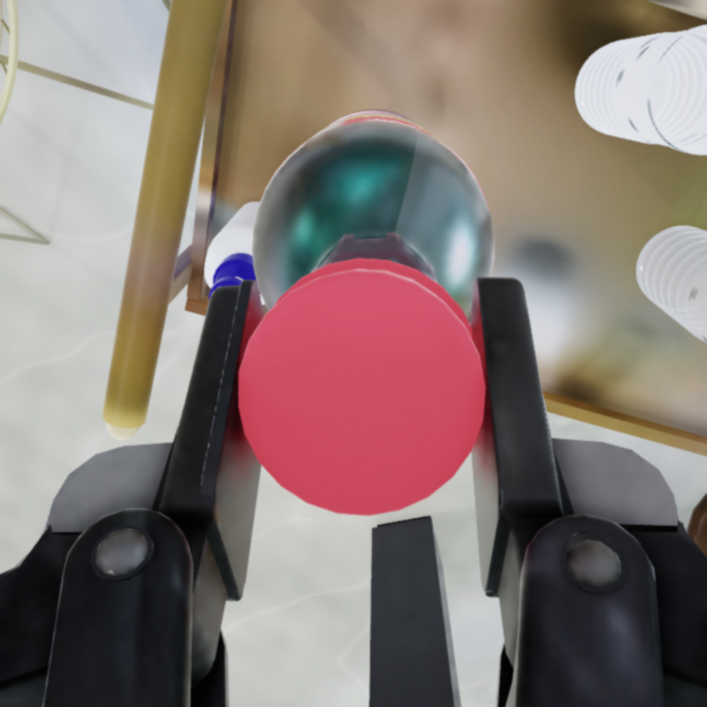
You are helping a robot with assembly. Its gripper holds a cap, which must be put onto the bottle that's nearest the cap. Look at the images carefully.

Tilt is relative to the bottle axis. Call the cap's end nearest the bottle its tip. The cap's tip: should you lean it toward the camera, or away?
toward
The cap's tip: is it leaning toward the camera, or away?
away
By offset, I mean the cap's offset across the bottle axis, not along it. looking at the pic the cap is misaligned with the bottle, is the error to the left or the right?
to the left
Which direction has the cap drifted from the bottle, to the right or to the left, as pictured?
It has drifted to the left.
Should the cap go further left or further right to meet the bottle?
right
